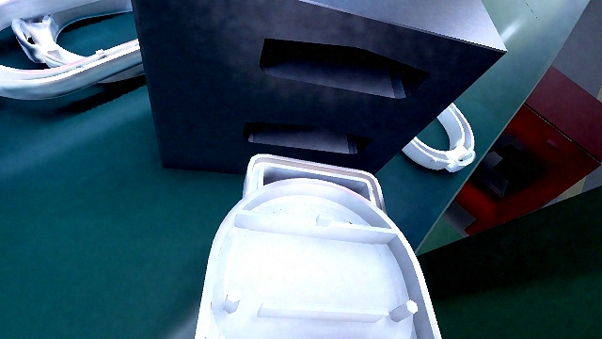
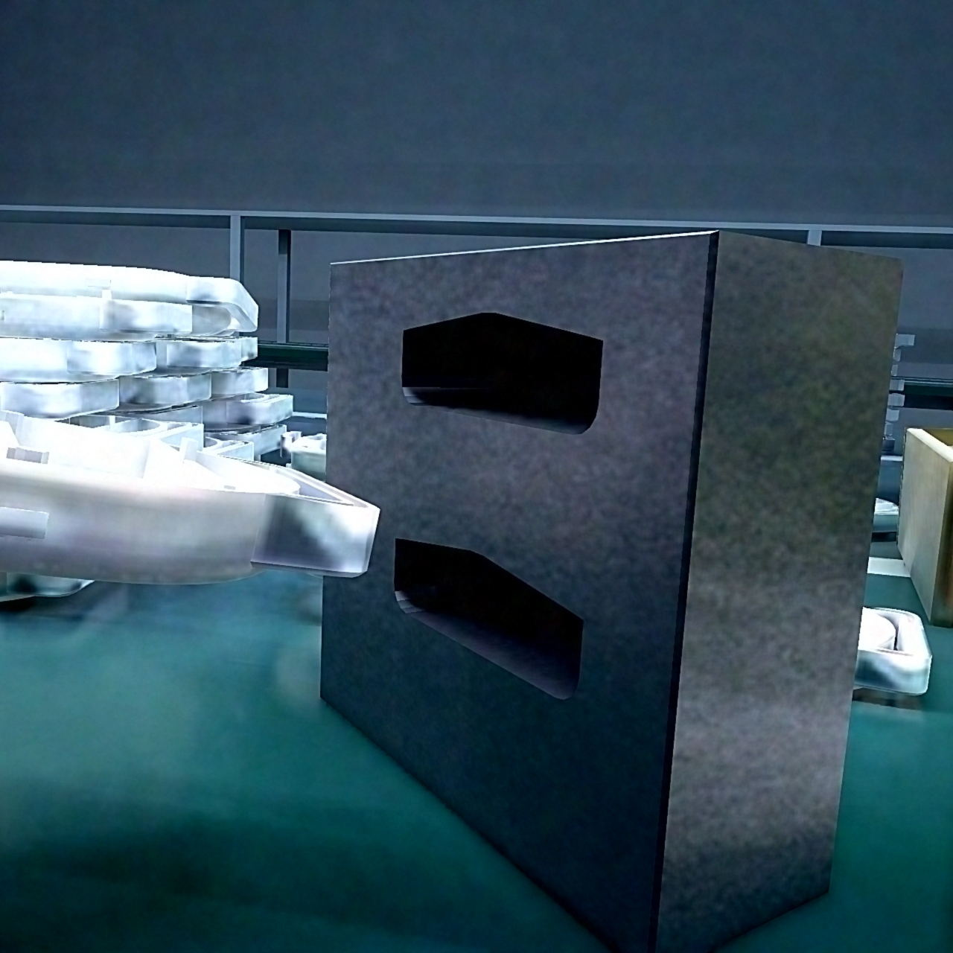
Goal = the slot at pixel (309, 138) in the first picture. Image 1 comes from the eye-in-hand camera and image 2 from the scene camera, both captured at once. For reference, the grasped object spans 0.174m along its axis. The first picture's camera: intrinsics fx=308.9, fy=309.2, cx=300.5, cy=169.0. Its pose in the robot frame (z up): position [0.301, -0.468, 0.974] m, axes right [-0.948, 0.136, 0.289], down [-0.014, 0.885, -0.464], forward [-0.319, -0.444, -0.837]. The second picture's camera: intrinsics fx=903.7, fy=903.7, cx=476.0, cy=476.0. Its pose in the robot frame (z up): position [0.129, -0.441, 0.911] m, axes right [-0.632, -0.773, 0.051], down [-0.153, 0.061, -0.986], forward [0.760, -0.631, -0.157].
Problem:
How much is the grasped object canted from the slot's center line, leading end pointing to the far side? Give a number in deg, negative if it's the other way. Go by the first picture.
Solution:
12
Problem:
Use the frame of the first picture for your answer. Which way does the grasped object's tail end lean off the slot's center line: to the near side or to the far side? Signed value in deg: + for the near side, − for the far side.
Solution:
12
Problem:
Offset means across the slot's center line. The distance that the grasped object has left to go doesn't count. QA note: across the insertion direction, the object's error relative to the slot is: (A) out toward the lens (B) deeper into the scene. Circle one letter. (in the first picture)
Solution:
A
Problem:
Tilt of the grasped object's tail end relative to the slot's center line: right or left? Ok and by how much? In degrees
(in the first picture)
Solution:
0 degrees
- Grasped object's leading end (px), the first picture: [312, 171]
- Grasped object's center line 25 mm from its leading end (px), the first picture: [316, 231]
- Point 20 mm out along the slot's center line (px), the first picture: [312, 176]
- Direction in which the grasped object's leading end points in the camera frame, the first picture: [-0.03, -0.76, 0.65]
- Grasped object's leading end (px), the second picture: [327, 517]
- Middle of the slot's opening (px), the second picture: [474, 602]
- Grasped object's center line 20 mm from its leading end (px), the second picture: [210, 499]
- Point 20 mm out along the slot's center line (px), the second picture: [377, 616]
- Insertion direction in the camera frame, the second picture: [0.83, -0.05, 0.56]
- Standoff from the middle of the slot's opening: 27 mm
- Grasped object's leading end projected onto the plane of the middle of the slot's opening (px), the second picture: [460, 506]
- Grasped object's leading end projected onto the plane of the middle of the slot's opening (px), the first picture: [307, 113]
